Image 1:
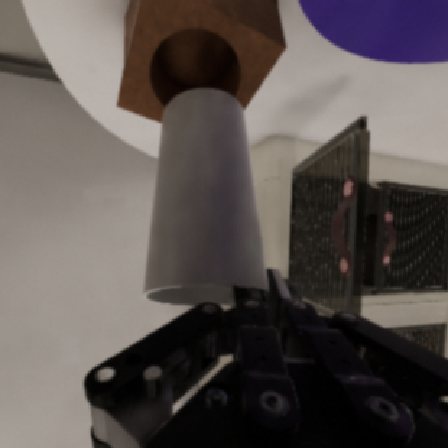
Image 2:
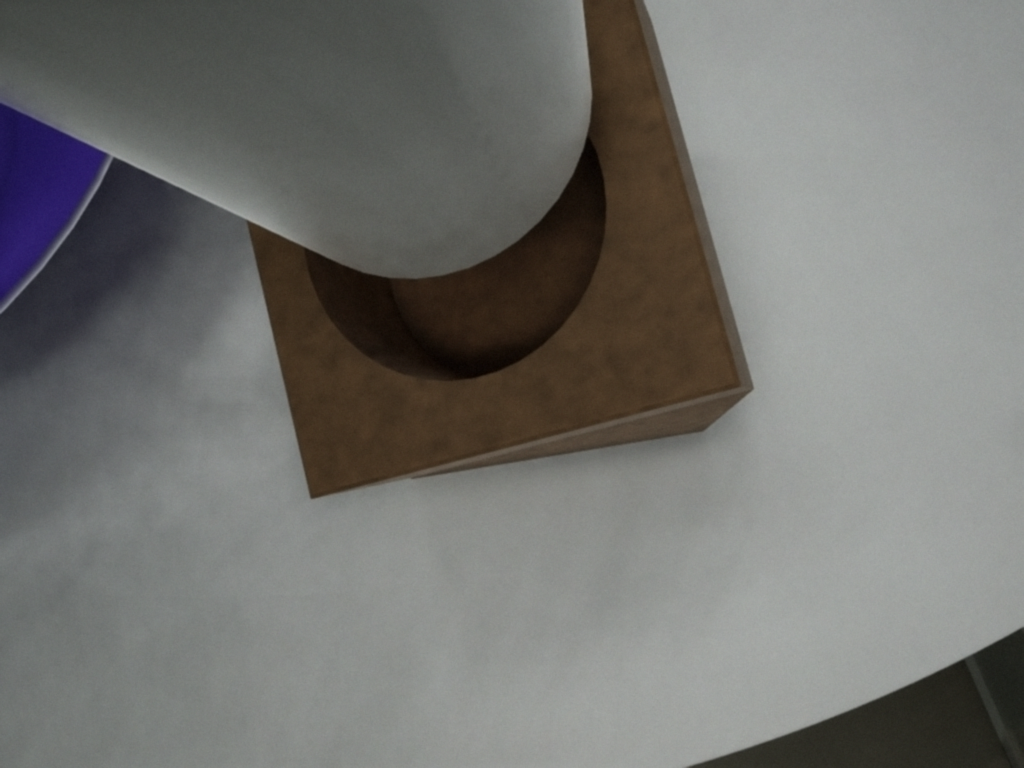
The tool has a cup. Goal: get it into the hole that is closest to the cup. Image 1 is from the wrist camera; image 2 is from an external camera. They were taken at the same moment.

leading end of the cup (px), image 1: [203, 122]
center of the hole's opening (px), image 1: [195, 79]
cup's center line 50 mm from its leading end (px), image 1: [204, 192]
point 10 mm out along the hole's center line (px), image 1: [195, 89]
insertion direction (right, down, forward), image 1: [0.00, -0.90, 0.43]
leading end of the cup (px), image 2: [418, 109]
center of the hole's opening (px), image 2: [446, 219]
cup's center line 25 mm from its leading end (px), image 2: [357, 24]
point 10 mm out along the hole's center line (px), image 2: [424, 207]
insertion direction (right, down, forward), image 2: [0.30, 0.01, 0.95]
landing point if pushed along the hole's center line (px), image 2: [474, 151]
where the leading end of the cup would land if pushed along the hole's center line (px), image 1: [203, 96]
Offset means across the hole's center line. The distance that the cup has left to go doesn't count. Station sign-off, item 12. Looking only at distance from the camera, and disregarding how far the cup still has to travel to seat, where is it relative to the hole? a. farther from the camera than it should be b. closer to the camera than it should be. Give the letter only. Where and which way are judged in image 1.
a
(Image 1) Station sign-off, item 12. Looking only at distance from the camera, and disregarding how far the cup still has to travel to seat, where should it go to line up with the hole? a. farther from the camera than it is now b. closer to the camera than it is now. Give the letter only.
b
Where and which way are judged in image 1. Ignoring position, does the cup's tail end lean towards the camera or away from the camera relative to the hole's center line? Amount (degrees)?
away, 9°
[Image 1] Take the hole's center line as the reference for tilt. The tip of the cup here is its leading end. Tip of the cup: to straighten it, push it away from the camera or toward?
Away
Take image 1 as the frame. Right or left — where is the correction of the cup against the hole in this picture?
Left
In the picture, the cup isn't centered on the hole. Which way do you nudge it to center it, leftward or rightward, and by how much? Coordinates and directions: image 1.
Leftward, 5.6 mm
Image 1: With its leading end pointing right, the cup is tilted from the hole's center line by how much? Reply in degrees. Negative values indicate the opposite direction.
-1
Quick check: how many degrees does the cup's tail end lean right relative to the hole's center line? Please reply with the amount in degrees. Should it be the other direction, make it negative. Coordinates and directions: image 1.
1
